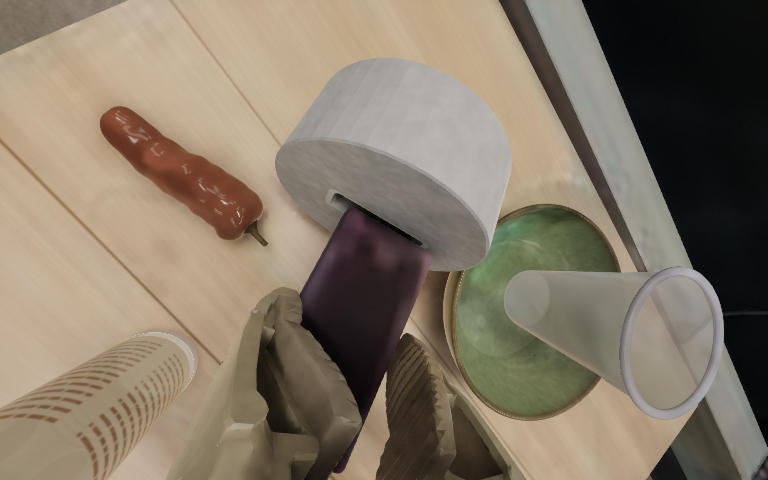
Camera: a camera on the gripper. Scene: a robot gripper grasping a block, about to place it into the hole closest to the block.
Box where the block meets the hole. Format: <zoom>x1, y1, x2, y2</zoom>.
<zoom>270, 140, 570, 440</zoom>
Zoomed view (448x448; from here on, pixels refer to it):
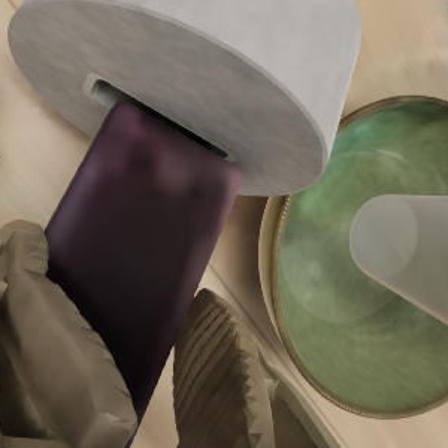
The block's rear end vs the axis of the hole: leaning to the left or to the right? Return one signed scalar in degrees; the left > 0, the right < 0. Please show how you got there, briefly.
Leading end at (179, 138)
50 mm back along its center line: (126, 247)
If it were straight, that would be at (130, 249)
The difference has a component of 3.4 px to the left
At about 2.56 px/mm, that's 3.4 / 2.56 = 1.3 mm
Its rear end leans asin(1.3 / 50) = 1° that way, so its leading end points to the right
Answer: +1
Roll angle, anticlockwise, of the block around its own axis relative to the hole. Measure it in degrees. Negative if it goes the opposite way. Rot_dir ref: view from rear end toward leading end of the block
-1
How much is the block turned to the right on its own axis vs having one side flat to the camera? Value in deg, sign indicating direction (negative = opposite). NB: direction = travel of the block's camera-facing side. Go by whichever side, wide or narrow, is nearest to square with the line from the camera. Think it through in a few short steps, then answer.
Across its leading end, its midline runs from (117, 102) to (236, 171)
Square to the camera, that would run from (115, 107) to (243, 169)
So it's rolled about 16° to the right
Answer: +16
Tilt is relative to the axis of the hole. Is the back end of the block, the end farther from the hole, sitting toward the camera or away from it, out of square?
Away from it
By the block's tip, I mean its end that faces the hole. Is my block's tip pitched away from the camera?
No.
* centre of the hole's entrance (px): (158, 124)
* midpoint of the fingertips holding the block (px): (111, 277)
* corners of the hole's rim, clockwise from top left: (98, 76), (231, 155), (207, 163), (87, 95)
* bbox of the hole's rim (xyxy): [87, 76, 231, 163]
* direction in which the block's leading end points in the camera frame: [0.42, -0.87, 0.24]
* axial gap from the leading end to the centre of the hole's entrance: 1.7 mm
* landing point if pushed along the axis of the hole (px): (181, 135)
